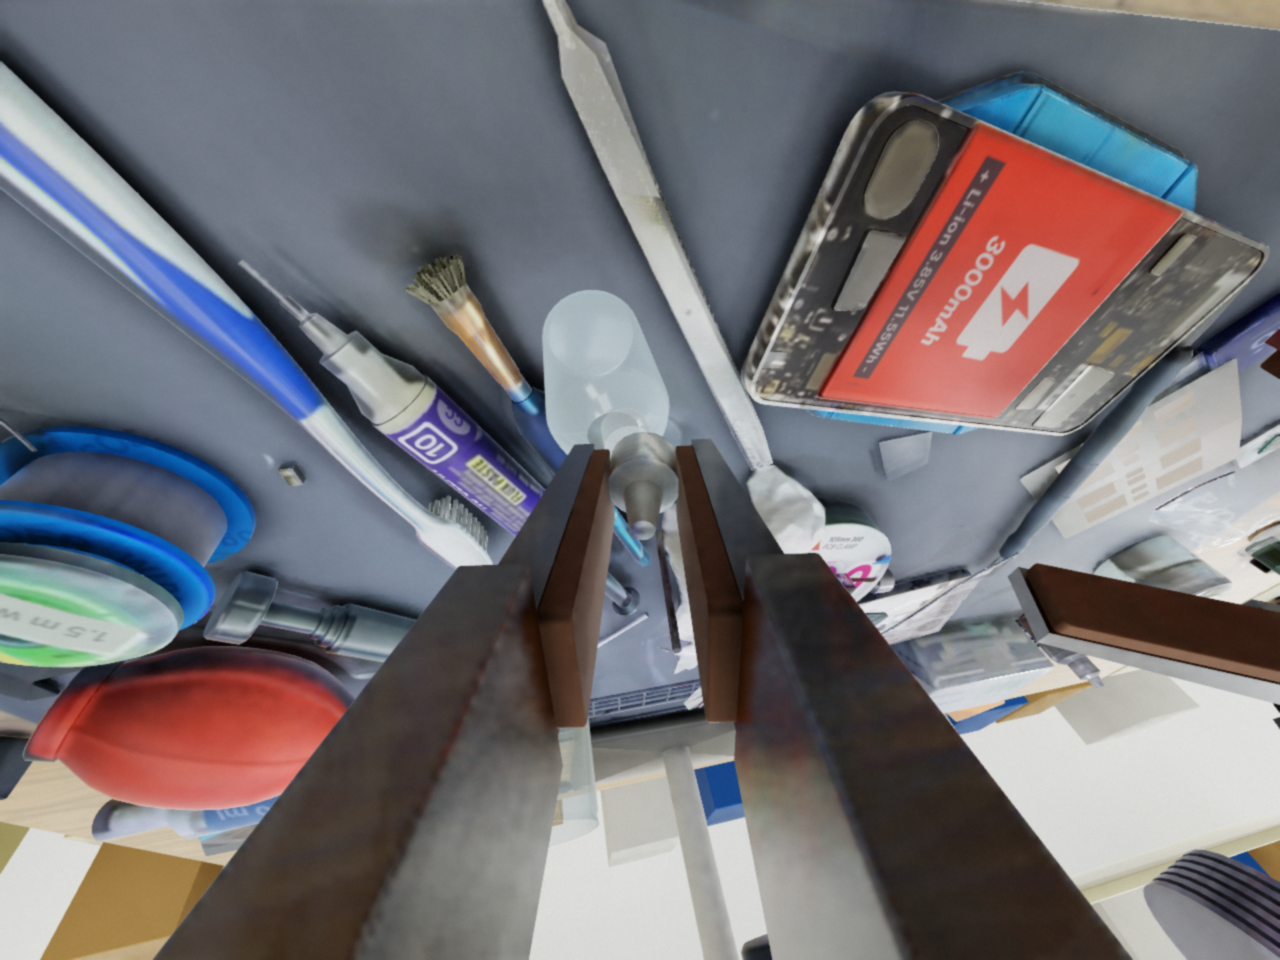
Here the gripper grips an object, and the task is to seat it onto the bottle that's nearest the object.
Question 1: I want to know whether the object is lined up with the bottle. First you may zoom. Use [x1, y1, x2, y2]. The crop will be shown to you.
[520, 380, 790, 650]
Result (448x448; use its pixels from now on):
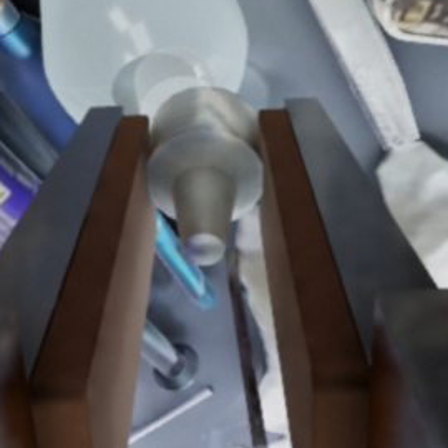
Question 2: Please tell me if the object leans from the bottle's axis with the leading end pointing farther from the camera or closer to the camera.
farther
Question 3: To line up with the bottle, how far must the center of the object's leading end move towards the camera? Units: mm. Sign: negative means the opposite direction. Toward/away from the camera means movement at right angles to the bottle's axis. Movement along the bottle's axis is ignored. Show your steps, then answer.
Leading end at (205, 134), bottle at (180, 108)
Gap along the axis ≈ 4.7 mm
Pushed straight on, it lands at (198, 109)
Its miss has a component of 5.8 px farther from the camera
Scale that way ≈ 6.32 px/mm
Offset = 5.8 / 6.32 = 0.9 mm
Final answer: 0.9
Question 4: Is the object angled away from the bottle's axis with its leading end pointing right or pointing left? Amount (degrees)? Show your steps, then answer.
Leading end at (205, 134)
30 mm back along its center line: (201, 333)
If it were straight, that would be at (274, 356)
The difference has a component of 63.0 px left
At about 11.72 px/mm, that's 63.0 / 11.72 = 5.4 mm
Its tail end leans asin(5.4 / 30) = 10° that way, so its leading end points right
Final answer: right, 10°
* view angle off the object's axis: 34°
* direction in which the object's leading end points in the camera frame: [0.02, -0.59, 0.81]
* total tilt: 15°
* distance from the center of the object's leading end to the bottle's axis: 2.3 mm
